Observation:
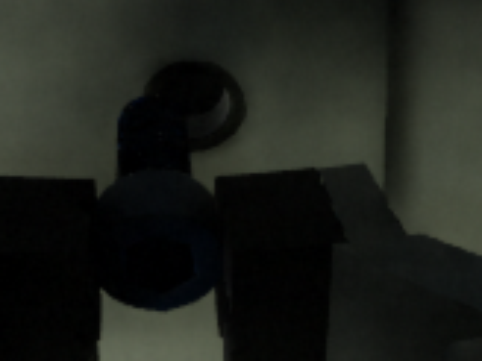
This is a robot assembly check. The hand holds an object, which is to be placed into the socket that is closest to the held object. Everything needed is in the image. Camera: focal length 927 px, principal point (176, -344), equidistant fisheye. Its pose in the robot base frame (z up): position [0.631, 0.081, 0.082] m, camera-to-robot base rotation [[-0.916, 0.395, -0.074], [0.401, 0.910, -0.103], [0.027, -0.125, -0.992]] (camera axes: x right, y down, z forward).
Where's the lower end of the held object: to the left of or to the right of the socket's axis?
left

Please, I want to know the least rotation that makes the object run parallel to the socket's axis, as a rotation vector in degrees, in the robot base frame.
[8, -3, 0]

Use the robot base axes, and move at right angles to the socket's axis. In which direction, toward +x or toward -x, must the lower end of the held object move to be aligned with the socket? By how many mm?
5 mm -x

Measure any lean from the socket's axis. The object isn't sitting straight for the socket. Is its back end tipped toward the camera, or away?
Away

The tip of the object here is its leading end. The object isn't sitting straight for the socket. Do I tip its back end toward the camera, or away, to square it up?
Toward

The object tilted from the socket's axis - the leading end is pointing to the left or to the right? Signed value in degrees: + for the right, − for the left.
0

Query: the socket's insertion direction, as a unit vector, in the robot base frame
[0.00, 0.00, -1.00]

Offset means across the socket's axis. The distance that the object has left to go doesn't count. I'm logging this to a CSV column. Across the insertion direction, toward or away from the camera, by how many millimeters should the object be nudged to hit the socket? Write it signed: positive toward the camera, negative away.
-1

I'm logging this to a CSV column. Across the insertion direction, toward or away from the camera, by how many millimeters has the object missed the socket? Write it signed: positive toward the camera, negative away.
1

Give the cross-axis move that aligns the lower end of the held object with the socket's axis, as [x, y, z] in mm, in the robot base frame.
[-4.6, 2.3, 0.0]

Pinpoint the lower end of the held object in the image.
(151, 121)

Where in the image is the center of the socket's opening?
(193, 106)

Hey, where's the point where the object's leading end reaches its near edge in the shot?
(149, 92)

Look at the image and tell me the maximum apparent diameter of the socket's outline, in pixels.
75

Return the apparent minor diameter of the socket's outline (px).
67

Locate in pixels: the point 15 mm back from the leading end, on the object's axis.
(154, 190)

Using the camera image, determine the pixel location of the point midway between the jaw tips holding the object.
(156, 229)

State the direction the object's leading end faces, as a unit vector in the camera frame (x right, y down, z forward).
[-0.04, -0.02, 1.00]

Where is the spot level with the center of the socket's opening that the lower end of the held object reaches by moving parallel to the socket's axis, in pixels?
(151, 104)
